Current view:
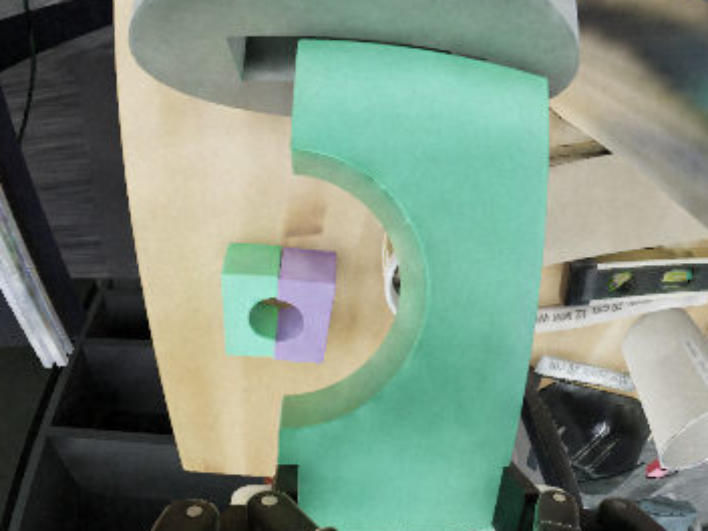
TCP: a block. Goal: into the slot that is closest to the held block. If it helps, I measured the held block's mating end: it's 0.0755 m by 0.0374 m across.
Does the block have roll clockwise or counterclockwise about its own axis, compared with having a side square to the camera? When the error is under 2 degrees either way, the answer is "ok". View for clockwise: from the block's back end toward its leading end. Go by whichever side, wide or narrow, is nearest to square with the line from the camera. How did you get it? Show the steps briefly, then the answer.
Across its leading end, its midline runs from (297, 61) to (523, 94)
Square to the camera, that would run from (300, 71) to (531, 87)
So it's rolled about 12° clockwise
Final answer: clockwise

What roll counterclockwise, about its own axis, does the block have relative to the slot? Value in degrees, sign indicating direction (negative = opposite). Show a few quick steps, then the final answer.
Across its leading end, its midline runs from (297, 61) to (523, 94)
Matched to the slot, that would run from (297, 62) to (523, 94)
So it's rolled about 0°
Final answer: 0

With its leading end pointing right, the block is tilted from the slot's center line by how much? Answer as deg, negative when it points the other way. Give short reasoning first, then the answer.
Leading end at (416, 72)
50 mm back along its center line: (409, 215)
If it were straight, that would be at (409, 215)
The difference has a component of 0.3 px left
At about 3.19 px/mm, that's 0.3 / 3.19 = 0.1 mm
Its back end leans asin(0.1 / 50) = 0° that way
Final answer: 0

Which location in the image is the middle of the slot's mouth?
(353, 63)

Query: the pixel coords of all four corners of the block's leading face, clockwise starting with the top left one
(297, 36), (548, 77), (502, 109), (298, 82)

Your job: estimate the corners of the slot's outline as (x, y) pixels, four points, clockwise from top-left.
(224, 36), (487, 59), (451, 96), (241, 81)

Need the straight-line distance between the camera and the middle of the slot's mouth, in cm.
16.3 cm

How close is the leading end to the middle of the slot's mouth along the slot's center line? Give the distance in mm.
1.5 mm

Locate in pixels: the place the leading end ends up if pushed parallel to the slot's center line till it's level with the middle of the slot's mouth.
(416, 68)

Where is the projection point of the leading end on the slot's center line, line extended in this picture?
(352, 67)

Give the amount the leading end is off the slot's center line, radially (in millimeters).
20.2 mm
